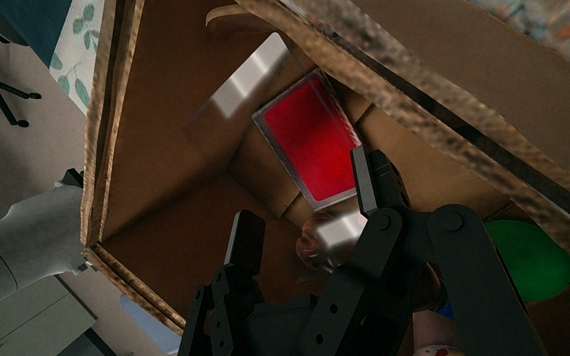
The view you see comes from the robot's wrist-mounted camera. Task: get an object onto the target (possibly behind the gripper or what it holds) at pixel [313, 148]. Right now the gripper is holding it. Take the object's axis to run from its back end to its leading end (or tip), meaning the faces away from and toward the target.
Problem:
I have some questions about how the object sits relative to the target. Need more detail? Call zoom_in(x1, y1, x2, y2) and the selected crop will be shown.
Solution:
zoom_in(110, 6, 460, 356)
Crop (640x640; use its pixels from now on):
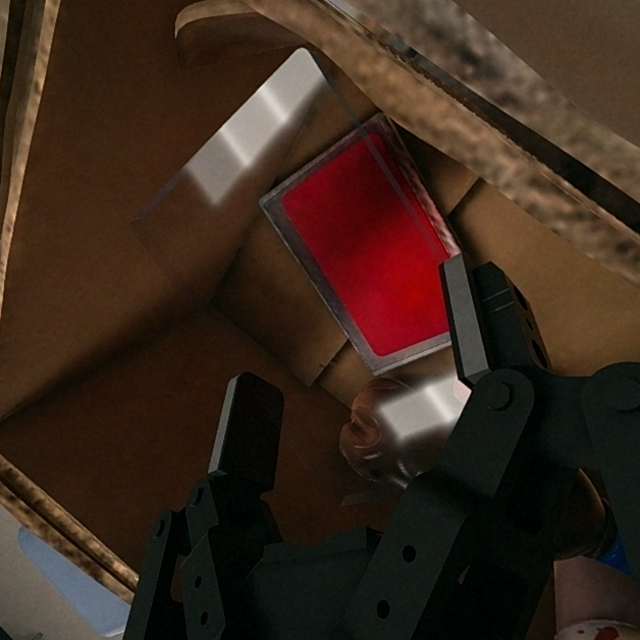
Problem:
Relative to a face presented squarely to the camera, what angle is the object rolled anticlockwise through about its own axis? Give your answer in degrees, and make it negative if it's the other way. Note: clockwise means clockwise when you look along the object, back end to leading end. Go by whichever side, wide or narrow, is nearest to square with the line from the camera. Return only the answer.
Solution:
-11
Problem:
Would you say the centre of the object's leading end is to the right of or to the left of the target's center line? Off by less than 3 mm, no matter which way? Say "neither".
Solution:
right
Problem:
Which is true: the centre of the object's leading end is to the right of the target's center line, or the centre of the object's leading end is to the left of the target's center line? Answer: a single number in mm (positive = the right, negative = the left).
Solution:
10
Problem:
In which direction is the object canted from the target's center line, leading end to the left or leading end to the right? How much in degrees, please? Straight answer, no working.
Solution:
right, 4°
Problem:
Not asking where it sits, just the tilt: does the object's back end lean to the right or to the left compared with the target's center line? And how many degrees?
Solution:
left, 4°
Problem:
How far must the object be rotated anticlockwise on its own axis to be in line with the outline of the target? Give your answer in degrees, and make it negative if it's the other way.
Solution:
-2
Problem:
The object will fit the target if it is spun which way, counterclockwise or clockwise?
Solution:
clockwise
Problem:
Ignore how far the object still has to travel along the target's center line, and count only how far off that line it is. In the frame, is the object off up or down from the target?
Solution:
up
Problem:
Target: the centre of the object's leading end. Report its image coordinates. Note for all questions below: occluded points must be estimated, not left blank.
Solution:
(324, 319)
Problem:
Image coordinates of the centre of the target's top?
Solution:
(372, 261)
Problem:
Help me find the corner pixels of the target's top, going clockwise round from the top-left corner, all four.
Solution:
(261, 204), (375, 117), (493, 323), (369, 375)
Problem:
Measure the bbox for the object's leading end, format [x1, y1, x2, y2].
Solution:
[141, 39, 560, 500]
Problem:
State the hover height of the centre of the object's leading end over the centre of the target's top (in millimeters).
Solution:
105 mm
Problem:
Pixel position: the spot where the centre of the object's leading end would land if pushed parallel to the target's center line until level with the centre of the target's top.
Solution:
(391, 248)
